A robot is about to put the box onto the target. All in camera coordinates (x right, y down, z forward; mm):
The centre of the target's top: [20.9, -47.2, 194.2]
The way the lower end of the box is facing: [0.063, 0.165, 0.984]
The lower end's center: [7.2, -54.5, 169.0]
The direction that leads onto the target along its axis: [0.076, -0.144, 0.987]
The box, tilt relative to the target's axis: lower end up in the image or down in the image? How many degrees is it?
down, 18 degrees

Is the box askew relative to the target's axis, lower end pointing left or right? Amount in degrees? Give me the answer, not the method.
left, 1 degree

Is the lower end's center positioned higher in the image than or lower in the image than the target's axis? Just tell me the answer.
higher

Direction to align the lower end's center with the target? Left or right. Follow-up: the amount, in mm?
right, 11.8 mm
